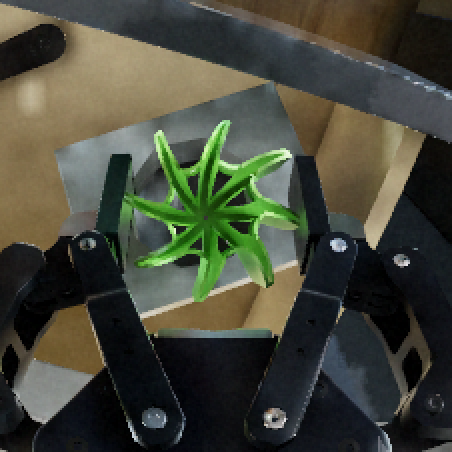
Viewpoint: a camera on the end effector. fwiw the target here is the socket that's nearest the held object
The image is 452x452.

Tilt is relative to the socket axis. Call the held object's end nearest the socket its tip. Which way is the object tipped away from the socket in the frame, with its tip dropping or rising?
rising
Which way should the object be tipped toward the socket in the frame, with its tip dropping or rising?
dropping
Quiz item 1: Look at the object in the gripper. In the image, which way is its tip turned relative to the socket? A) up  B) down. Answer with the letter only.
A
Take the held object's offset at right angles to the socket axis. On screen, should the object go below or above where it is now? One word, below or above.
above
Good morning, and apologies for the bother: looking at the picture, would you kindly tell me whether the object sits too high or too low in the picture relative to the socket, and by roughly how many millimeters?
Too low, by 11.3 mm
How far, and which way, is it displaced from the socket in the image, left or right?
4.8 mm right
